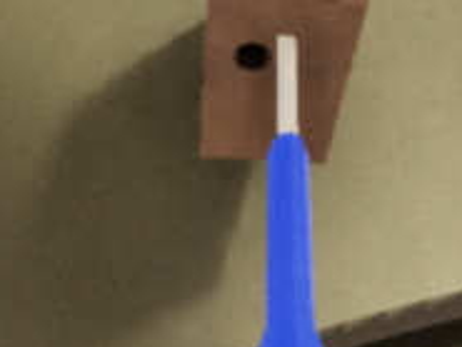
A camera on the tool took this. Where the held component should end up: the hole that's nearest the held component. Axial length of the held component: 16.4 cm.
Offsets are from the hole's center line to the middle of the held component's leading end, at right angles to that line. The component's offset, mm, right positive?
6.0 mm
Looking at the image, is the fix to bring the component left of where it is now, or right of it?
The fix is to bring it left.
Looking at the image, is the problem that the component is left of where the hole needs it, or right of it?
It's right of it.
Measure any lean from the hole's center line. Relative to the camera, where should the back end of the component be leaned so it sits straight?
Toward the camera
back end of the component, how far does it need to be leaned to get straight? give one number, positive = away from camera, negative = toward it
-6°
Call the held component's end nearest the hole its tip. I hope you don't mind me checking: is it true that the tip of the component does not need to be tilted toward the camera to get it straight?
Yes
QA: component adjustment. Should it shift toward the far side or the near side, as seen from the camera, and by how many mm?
Far side, 4.9 mm
